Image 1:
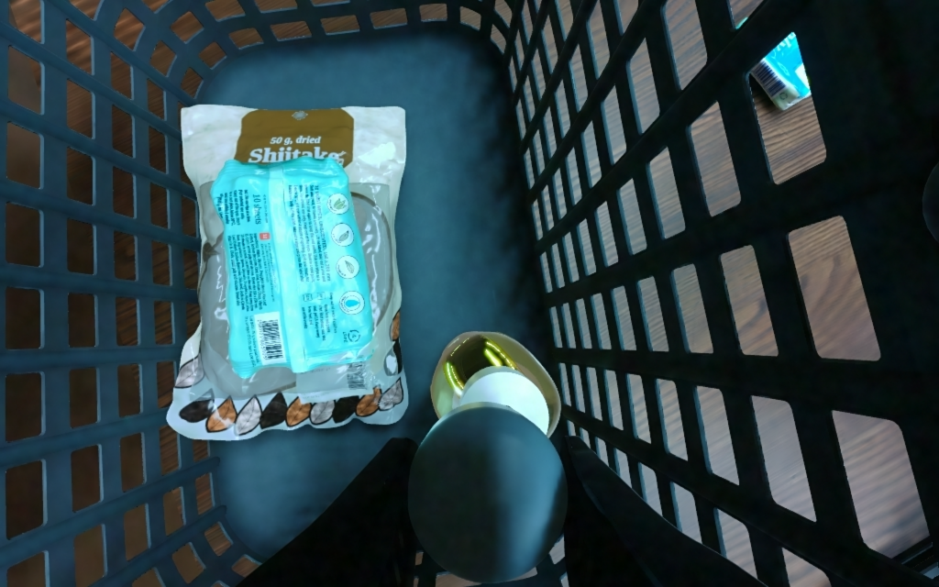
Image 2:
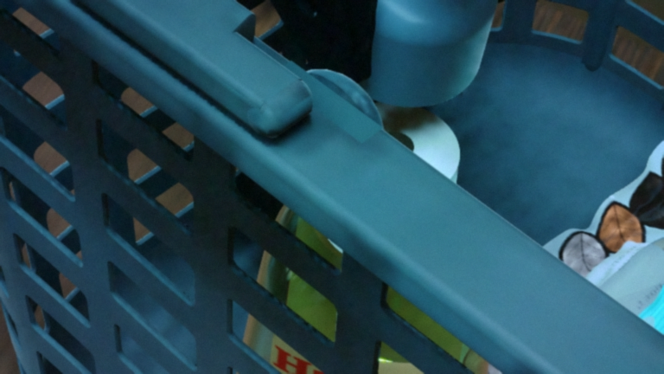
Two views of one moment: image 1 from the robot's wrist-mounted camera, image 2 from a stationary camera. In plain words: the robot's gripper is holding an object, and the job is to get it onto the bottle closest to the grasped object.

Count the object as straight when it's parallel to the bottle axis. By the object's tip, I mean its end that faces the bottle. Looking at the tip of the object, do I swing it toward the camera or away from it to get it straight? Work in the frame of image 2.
Toward
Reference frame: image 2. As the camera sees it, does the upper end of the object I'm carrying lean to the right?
Yes
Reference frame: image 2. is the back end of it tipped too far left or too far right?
right
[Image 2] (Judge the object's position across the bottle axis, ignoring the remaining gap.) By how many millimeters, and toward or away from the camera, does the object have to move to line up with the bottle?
11.2 mm toward the camera.
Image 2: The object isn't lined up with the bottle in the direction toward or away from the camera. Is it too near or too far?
Too far
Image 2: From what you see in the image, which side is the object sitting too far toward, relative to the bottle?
The left
